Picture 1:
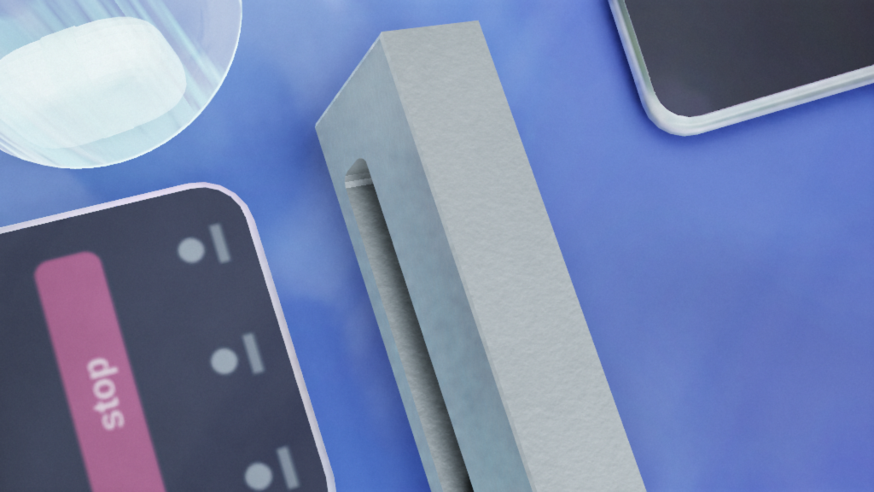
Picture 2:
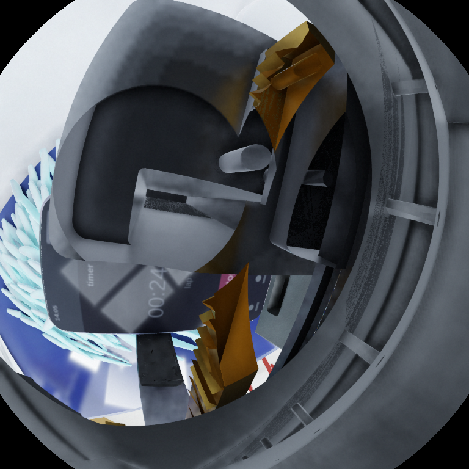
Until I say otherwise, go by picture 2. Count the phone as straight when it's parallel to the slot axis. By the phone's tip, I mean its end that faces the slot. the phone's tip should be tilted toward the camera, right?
no
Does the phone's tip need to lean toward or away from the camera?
It needs to lean away from the camera.
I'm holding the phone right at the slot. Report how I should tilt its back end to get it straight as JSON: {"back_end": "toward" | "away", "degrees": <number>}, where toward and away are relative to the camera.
{"back_end": "toward", "degrees": 10}
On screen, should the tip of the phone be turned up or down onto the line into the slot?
up
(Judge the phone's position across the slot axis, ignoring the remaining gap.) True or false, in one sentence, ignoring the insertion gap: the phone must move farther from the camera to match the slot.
True, it must move farther from the camera.
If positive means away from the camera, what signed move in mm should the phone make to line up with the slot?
+3.5 mm
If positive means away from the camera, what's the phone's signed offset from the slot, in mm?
-3.5 mm
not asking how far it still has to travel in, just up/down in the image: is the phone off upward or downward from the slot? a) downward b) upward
b
